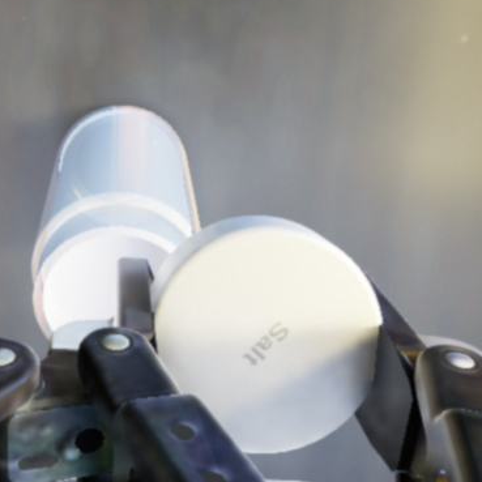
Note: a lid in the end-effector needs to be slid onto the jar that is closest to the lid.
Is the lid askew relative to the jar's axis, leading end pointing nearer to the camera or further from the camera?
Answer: Further

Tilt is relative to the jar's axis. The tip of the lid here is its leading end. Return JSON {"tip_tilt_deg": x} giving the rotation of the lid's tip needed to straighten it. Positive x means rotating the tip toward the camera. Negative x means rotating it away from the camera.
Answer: {"tip_tilt_deg": 15.5}

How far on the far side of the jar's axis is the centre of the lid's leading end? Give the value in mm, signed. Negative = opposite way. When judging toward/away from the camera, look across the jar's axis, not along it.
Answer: -2.6

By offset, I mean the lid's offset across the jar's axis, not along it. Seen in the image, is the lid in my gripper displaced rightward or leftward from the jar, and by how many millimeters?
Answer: Rightward, 28.2 mm

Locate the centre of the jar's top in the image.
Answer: (118,277)

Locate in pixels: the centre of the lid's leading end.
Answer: (252,321)

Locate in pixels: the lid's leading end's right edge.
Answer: (361,308)

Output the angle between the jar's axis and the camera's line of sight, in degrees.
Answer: 30.5 degrees

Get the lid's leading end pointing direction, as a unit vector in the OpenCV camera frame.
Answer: [0.01, -0.14, 0.99]

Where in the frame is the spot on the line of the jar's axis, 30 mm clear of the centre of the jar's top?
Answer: (116,351)

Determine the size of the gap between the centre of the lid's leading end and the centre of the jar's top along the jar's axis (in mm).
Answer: 28.0 mm

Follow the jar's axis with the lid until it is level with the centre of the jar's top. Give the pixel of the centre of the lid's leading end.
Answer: (234,255)
